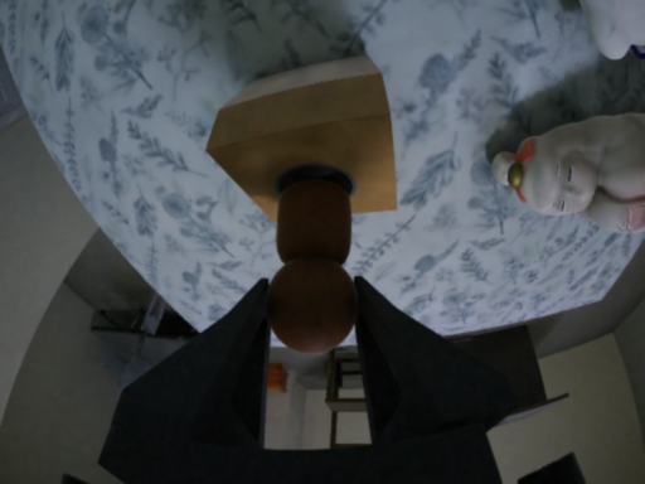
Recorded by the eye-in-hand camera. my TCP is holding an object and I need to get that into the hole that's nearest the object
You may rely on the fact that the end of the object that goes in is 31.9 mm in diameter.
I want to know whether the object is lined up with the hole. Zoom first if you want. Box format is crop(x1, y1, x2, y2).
crop(150, 140, 450, 440)
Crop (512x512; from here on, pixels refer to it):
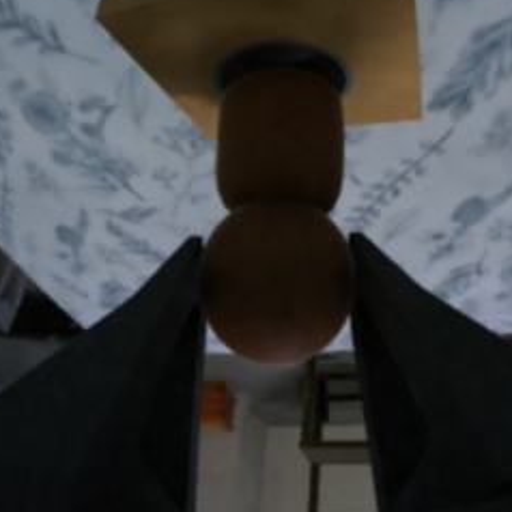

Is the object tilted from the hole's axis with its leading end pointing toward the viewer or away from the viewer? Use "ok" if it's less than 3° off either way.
ok

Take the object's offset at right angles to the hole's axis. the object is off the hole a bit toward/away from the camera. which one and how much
away, 1.8 mm

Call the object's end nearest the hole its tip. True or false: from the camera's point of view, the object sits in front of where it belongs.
False

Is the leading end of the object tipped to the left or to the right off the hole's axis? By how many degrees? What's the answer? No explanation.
0°

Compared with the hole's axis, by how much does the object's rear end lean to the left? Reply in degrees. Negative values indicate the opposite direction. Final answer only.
0
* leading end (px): (281, 97)
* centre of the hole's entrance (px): (282, 82)
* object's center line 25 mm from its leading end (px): (279, 187)
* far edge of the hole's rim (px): (281, 112)
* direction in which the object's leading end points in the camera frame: [0.02, -0.93, 0.36]
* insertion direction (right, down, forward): [0.02, -0.93, 0.36]
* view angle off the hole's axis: 58°
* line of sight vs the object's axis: 60°
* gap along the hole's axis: 3.4 mm
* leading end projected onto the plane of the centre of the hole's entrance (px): (282, 86)
